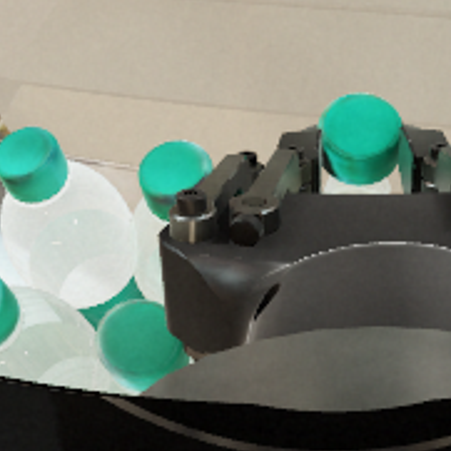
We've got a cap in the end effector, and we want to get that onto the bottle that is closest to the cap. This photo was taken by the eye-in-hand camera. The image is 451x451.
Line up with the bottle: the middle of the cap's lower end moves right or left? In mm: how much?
0.6 mm right
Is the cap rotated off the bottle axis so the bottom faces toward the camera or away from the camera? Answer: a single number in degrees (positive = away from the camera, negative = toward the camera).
5
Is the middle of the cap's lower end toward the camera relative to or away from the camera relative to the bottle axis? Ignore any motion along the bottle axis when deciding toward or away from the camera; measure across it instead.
Away
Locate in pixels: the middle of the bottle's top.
(357, 186)
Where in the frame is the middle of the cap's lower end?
(359, 151)
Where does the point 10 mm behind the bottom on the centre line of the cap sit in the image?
(360, 136)
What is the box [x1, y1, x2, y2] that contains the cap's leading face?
[318, 118, 400, 186]
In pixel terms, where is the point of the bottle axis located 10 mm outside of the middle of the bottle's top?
(359, 171)
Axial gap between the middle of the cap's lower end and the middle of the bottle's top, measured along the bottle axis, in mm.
12.9 mm
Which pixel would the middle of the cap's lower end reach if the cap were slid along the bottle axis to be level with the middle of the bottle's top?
(357, 171)
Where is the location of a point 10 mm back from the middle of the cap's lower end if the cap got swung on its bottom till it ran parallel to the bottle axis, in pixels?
(360, 134)
